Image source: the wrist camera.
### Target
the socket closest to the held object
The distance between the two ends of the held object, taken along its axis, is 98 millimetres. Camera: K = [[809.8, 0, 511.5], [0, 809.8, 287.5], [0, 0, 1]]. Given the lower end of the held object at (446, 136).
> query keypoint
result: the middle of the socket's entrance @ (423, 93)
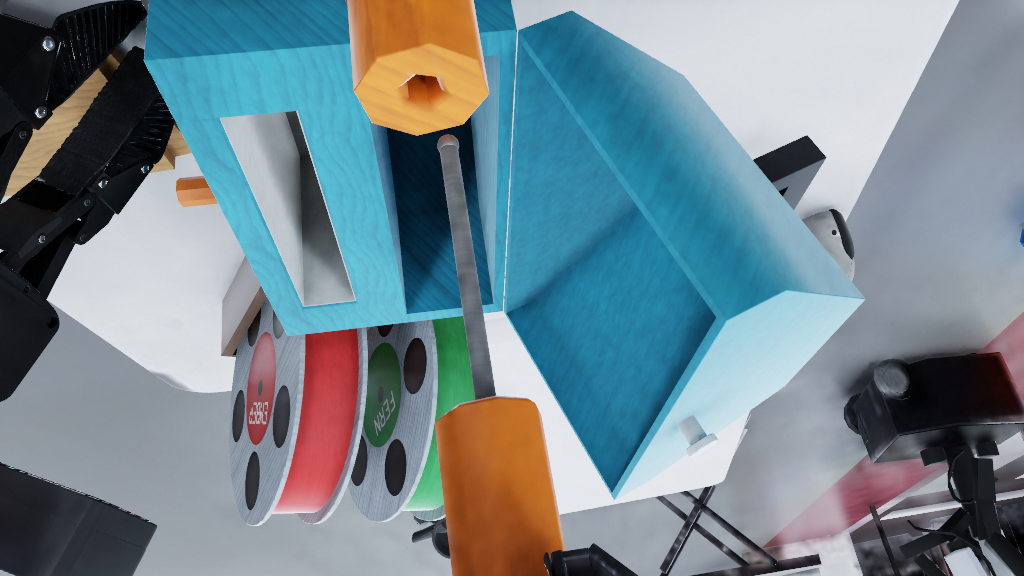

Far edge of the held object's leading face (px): (447, 143)
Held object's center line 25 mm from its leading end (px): (466, 268)
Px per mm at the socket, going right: 5.7
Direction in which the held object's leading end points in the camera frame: [-0.15, -0.88, 0.45]
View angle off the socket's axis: 49°
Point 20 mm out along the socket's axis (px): (434, 188)
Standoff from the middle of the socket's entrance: 11.9 mm
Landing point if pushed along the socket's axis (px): (439, 81)
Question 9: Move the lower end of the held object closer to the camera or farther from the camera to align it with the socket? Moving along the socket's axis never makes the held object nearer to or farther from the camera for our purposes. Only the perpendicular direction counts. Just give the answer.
Farther
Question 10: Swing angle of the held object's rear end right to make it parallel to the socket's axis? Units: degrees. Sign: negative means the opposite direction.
-1
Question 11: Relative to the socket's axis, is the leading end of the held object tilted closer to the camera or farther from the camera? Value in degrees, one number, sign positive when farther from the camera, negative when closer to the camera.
0
